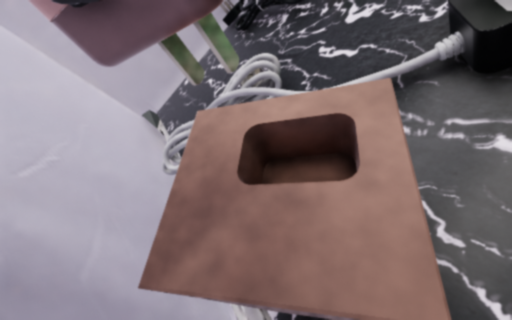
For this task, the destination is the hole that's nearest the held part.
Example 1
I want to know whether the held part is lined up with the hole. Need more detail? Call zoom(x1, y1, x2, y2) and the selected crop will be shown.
zoom(100, 0, 410, 310)
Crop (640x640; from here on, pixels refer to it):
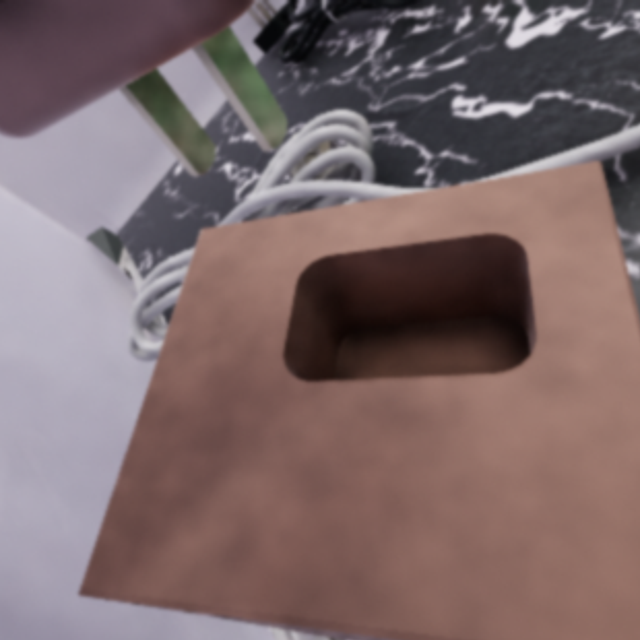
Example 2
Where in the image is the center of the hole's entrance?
[400, 305]
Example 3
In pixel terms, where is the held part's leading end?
[242, 154]
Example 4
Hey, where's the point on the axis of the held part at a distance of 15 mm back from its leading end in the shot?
[164, 48]
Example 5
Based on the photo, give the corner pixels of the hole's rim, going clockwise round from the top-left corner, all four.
[301, 259], [524, 228], [541, 371], [277, 383]
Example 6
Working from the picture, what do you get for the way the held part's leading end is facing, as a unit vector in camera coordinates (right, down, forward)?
[0.49, 0.58, 0.66]
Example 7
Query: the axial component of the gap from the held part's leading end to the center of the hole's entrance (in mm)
34.7
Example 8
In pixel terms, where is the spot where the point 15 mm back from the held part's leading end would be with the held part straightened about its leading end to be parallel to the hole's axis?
[180, 45]
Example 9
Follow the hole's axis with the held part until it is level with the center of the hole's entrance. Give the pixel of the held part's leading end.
[326, 303]
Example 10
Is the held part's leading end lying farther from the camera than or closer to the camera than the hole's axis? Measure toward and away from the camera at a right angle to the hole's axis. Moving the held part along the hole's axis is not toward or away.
Farther
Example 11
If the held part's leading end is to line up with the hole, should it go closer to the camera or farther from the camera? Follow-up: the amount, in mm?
8.0 mm closer
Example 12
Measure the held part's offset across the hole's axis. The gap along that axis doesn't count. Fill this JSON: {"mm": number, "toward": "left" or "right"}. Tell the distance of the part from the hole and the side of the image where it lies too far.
{"mm": 11.9, "toward": "left"}
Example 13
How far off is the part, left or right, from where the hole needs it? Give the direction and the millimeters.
11.9 mm left
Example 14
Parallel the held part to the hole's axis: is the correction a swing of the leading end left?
Yes
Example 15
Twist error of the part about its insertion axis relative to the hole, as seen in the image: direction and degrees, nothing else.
clockwise 7°
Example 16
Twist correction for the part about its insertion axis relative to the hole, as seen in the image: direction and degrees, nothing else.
counterclockwise 7°
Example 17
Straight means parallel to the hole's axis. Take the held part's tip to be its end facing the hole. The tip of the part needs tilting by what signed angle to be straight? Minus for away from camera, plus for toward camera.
-9°
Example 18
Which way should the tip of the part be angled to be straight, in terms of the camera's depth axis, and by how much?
Away from the camera, 9°
